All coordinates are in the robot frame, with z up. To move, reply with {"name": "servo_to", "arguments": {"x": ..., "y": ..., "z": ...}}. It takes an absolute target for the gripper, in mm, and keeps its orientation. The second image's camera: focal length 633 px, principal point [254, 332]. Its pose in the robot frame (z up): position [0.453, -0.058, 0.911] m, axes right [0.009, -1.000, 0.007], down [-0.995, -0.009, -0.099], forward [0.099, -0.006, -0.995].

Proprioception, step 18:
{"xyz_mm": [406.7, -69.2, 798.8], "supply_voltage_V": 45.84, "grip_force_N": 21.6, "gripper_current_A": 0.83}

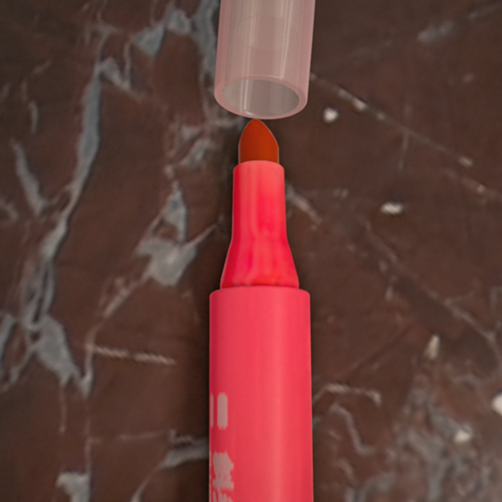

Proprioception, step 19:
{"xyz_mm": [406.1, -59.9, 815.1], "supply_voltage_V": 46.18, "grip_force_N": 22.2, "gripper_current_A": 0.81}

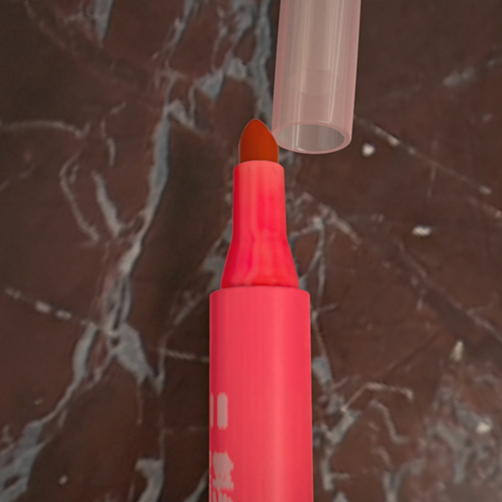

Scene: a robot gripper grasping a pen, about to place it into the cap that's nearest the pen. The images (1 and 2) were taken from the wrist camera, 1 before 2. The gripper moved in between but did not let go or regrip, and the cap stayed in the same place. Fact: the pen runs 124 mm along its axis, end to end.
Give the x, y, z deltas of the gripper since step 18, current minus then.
[-0.6, 9.3, 16.3]
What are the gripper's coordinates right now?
[406.1, -59.9, 815.1]
